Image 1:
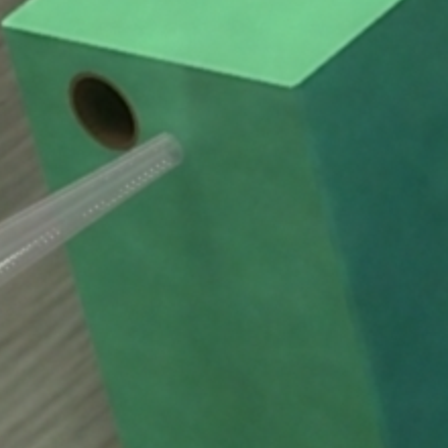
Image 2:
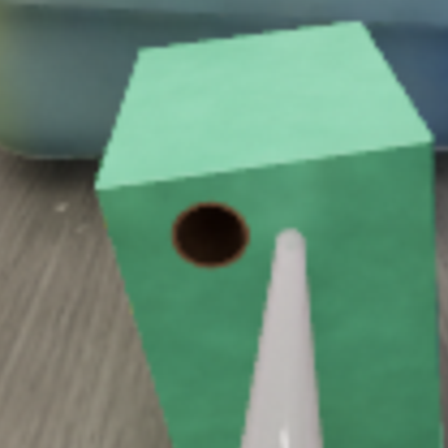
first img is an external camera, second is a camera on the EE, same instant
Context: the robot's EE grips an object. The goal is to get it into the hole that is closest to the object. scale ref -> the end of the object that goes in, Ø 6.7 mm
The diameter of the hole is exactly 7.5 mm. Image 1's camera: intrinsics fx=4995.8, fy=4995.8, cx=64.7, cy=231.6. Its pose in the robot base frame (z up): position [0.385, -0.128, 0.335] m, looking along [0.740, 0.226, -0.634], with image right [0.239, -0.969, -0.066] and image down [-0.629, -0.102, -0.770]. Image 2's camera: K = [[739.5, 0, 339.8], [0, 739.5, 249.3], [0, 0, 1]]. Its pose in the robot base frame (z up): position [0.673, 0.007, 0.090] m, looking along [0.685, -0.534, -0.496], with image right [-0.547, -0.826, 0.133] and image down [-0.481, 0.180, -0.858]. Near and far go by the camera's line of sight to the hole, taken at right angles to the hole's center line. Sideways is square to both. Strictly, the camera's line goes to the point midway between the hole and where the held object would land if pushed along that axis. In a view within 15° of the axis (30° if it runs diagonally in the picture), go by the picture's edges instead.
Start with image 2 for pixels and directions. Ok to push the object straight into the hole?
No. Tilt the object's rear end 5° right and 4° away from the camera, pivoting on its leading end. Move the object 8.8 mm left and 0.8 mm toward the camera. Then push it straight in.
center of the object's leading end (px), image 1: (171, 148)
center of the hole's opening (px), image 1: (103, 111)
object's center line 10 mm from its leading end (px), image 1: (94, 195)
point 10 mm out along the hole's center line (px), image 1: (34, 166)
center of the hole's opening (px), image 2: (210, 236)
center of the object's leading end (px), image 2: (290, 241)
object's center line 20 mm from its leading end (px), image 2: (286, 343)
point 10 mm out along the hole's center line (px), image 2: (209, 285)
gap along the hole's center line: 0.9 mm
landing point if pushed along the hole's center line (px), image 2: (289, 238)
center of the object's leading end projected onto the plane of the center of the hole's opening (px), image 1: (177, 143)
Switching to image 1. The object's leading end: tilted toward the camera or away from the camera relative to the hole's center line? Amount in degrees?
1° toward
